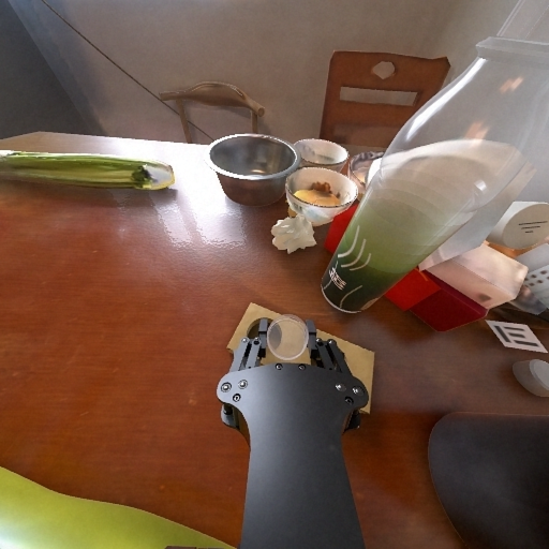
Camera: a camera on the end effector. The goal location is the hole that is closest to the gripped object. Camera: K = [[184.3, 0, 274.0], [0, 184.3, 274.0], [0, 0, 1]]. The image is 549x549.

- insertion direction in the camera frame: [-0.06, 0.56, 0.83]
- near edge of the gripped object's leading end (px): (282,359)
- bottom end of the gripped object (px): (286,339)
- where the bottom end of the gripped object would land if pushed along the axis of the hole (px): (284,344)
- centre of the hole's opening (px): (264,334)

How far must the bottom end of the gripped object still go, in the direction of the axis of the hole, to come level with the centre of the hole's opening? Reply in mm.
Hard to tell at this size: roughly 14 to 36 mm. A closer look would settle it.
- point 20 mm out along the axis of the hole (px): (264,328)

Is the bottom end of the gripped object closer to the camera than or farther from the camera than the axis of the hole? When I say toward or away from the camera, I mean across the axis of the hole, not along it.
closer

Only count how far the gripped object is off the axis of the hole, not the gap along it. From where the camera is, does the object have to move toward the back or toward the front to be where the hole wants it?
back
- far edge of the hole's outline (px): (268,318)
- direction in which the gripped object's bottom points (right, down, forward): [-0.01, 0.51, 0.86]

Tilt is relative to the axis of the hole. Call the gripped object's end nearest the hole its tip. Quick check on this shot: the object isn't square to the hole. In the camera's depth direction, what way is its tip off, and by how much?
Away from the camera, 4.3°

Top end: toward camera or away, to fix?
away

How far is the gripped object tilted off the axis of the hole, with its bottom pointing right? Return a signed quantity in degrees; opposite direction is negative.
+2.0
